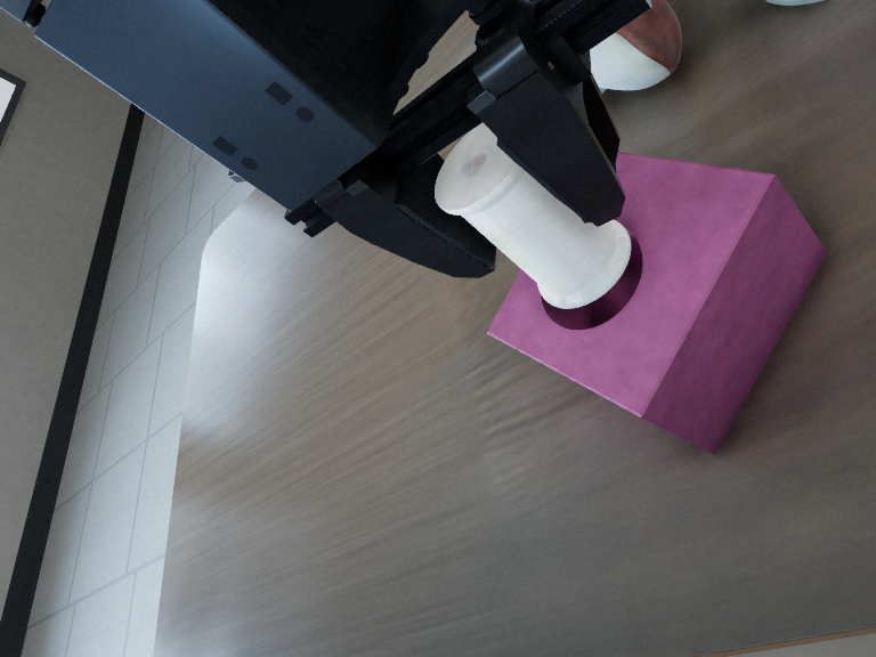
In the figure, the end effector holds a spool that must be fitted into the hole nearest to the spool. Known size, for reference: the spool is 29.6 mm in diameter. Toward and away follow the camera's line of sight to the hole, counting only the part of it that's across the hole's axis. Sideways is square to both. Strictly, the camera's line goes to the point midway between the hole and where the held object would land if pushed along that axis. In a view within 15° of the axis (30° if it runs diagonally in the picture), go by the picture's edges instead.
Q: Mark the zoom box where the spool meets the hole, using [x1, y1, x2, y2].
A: [420, 110, 690, 380]
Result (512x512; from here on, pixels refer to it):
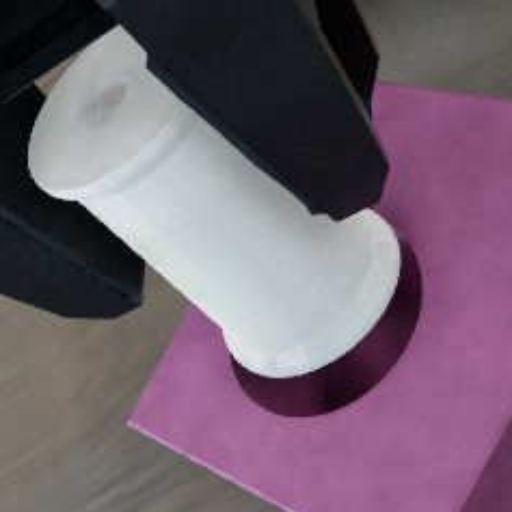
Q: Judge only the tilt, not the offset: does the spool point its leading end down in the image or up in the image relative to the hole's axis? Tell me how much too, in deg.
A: Down, 6°
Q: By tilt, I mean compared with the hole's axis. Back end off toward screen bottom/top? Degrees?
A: Toward screen top, 6°
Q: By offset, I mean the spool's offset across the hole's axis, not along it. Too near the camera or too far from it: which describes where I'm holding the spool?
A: Too far from it.
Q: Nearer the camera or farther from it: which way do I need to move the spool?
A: Nearer the camera.
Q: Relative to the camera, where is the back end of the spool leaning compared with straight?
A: Away from the camera
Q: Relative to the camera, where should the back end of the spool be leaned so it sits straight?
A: Toward the camera
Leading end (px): (310, 292)
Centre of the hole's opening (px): (319, 315)
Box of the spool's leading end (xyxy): [228, 210, 400, 378]
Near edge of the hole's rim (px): (391, 369)
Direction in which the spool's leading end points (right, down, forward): [0.67, 0.47, 0.58]
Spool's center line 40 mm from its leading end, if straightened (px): (145, 168)
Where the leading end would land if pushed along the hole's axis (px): (319, 299)
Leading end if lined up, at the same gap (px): (311, 308)
